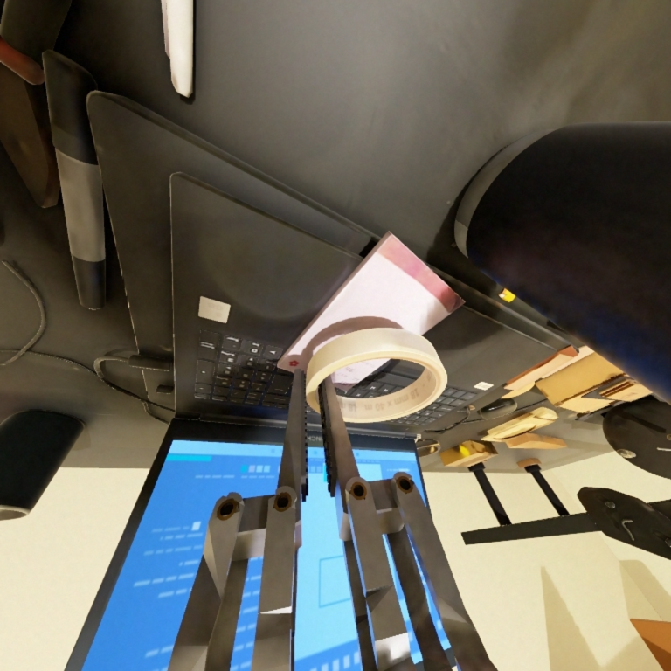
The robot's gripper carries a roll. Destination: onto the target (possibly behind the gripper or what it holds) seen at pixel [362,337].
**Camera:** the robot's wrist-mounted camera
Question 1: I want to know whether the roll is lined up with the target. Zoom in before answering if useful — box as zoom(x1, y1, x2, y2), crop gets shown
zoom(250, 140, 540, 430)
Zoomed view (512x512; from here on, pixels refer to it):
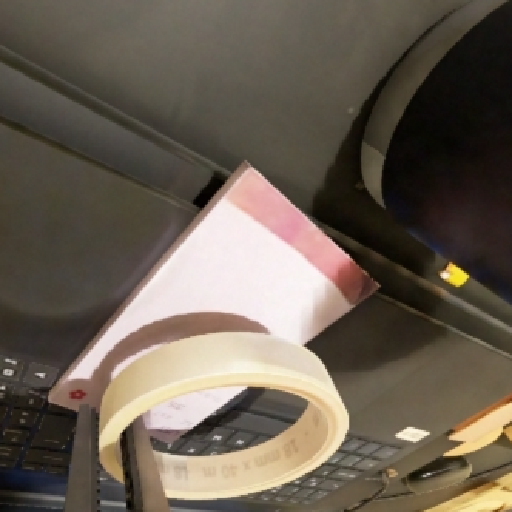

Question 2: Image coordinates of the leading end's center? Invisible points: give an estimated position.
x=211, y=410

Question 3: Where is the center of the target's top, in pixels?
x=198, y=349

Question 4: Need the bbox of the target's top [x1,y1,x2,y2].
[43, 161, 381, 444]

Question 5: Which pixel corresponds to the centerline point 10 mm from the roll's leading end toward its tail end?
x=215, y=430

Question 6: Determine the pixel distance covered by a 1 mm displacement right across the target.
2.2

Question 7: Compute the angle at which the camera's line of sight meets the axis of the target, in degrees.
47°

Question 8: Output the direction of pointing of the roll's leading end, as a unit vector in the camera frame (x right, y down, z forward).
[-0.02, -0.69, 0.72]

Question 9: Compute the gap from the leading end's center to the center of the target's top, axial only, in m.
0.0260 m

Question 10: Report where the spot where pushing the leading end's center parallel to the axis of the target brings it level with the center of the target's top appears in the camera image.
x=199, y=367

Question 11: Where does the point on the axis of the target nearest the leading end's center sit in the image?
x=211, y=393

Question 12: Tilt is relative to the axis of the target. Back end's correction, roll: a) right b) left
a

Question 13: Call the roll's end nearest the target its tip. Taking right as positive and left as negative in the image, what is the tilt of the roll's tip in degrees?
5°

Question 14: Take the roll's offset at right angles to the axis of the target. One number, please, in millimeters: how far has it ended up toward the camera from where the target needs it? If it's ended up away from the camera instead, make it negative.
-12.3 mm

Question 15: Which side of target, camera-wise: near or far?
Far.
